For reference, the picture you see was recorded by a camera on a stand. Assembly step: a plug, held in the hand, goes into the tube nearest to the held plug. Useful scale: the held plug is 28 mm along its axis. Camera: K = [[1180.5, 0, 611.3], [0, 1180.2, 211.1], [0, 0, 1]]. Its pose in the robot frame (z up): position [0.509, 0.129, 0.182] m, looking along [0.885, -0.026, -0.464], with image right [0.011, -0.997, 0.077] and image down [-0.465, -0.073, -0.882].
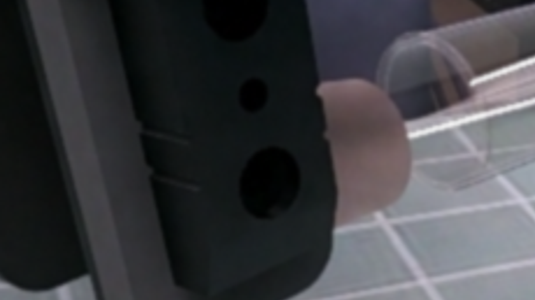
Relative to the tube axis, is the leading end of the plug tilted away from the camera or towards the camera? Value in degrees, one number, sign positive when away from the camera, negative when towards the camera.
1
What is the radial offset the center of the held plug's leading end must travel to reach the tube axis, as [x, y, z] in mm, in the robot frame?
[-2.7, -3.2, 3.6]
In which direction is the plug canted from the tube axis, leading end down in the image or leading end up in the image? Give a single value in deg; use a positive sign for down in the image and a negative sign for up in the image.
3
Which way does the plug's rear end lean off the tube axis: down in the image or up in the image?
Up
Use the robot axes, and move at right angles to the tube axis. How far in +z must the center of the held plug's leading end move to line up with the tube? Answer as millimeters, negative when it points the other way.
3.6
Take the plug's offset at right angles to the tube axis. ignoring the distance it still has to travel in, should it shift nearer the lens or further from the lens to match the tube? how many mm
nearer the lens, 5.4 mm
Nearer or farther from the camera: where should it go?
nearer
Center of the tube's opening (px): [427, 115]
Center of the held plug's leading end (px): [371, 143]
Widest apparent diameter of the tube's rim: 145 px
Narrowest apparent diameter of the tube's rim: 88 px
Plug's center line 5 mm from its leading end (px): [336, 152]
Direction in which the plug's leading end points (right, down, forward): [0.66, -0.25, 0.71]
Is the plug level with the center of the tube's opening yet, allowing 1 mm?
No
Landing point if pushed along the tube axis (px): [404, 132]
